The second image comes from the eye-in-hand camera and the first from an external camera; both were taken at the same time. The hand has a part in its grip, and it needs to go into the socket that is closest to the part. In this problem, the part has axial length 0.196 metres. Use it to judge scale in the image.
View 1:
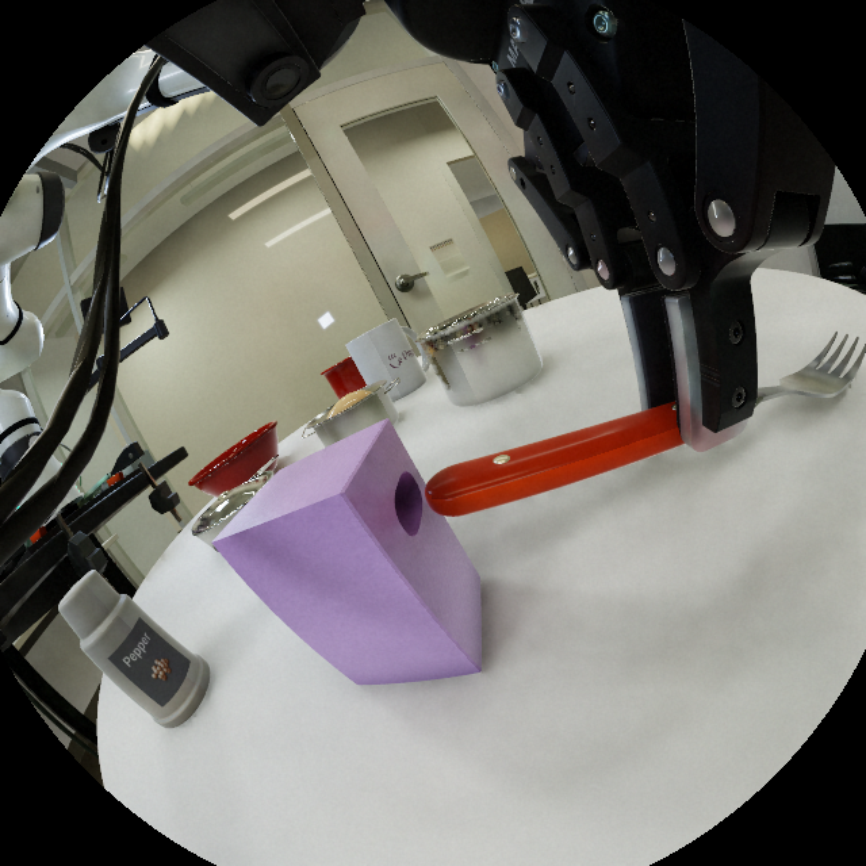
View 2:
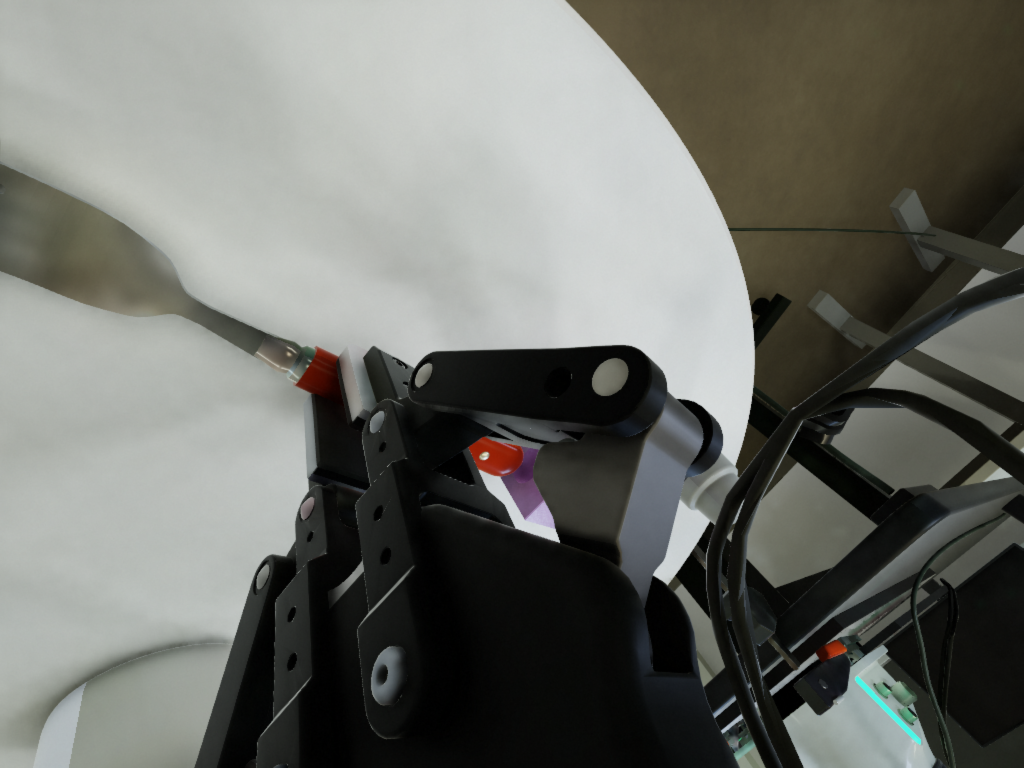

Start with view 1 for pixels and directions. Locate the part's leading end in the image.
(425, 496)
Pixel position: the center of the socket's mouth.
(409, 501)
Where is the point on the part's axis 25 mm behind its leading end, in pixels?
(525, 471)
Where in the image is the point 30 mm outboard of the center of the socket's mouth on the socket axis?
(532, 454)
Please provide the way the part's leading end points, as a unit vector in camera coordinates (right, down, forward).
[-0.96, 0.25, 0.12]
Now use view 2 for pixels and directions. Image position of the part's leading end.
(517, 464)
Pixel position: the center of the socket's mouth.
(531, 462)
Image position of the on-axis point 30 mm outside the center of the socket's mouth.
(484, 441)
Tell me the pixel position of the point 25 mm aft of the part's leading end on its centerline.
(471, 443)
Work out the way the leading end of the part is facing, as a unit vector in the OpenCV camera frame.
[0.71, 0.42, 0.56]
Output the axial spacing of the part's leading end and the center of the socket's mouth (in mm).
2.4
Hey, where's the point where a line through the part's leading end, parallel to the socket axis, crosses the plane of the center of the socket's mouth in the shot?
(521, 465)
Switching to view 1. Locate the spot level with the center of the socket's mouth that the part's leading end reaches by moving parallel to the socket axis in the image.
(417, 499)
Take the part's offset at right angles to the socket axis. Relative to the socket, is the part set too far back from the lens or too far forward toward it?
Too far back from the lens, 5.1 mm.
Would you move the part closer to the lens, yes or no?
Yes
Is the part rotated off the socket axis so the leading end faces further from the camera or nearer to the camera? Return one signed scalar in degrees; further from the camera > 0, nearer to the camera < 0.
-8
